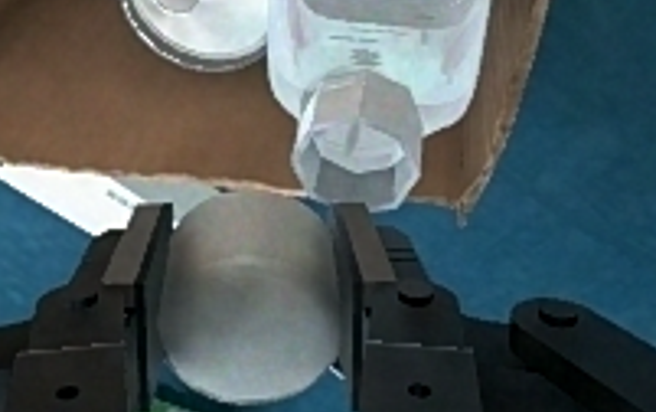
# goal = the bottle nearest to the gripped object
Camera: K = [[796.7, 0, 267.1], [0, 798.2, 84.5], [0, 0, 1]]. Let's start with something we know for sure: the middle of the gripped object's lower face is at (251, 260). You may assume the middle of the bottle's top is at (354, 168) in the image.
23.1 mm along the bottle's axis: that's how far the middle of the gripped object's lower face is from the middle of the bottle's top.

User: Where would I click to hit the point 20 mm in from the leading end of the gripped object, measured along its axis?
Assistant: (250, 335)

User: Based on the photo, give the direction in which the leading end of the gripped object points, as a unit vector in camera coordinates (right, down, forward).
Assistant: [-0.01, -0.43, 0.90]

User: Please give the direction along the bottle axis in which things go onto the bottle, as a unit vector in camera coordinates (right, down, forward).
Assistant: [0.20, -0.54, 0.81]

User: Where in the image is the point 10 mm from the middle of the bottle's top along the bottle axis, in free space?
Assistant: (348, 201)

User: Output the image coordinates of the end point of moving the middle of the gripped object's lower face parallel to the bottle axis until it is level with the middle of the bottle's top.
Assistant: (275, 182)

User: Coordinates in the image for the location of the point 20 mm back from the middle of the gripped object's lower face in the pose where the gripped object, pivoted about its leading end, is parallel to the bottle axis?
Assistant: (225, 345)

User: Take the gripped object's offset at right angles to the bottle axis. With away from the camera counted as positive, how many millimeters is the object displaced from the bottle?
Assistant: 9 mm

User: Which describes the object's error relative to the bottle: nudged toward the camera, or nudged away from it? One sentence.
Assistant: It's nudged away from the camera.

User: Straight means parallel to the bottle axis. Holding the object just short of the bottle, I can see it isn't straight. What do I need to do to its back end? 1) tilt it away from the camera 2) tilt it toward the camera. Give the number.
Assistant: 1

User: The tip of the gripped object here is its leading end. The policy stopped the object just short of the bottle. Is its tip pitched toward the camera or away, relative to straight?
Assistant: Its tip is pitched away from the camera.

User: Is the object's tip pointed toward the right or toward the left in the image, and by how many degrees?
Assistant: Toward the left, 11°

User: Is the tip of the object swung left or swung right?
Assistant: It's swung left.
